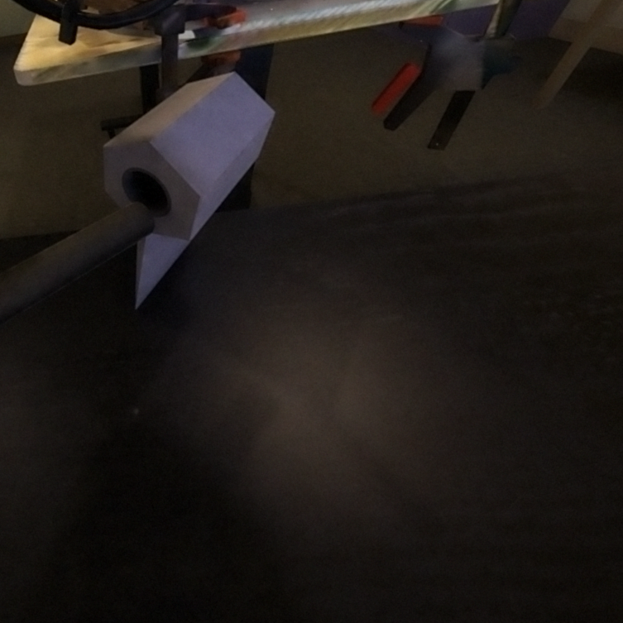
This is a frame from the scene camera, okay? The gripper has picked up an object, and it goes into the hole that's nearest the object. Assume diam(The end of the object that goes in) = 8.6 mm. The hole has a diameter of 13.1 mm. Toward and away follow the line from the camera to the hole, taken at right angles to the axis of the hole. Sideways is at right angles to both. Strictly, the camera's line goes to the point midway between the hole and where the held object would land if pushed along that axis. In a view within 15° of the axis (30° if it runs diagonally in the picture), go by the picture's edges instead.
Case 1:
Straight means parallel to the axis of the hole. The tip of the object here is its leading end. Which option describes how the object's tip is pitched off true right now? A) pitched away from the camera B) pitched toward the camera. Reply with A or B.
B
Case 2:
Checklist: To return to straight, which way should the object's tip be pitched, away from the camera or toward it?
The tip should be pitched 3° away from the camera.
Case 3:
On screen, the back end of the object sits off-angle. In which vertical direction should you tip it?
Down
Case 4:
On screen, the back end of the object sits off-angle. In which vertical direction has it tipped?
Up
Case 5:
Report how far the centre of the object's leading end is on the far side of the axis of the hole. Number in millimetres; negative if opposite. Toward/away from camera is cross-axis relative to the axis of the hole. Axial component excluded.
-0.2
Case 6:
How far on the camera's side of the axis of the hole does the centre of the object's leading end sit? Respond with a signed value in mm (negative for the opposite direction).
+0.2
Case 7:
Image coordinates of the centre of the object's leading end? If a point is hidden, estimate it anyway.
(144, 216)
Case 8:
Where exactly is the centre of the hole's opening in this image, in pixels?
(145, 193)
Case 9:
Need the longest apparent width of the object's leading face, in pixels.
36 px
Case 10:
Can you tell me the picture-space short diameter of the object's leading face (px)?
18 px
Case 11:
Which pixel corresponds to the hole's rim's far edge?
(135, 203)
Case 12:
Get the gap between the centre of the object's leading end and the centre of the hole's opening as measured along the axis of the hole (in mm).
5.4 mm
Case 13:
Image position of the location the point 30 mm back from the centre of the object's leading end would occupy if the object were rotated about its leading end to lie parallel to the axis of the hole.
(53, 309)
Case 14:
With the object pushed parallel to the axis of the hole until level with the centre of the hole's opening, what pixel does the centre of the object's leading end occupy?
(156, 203)
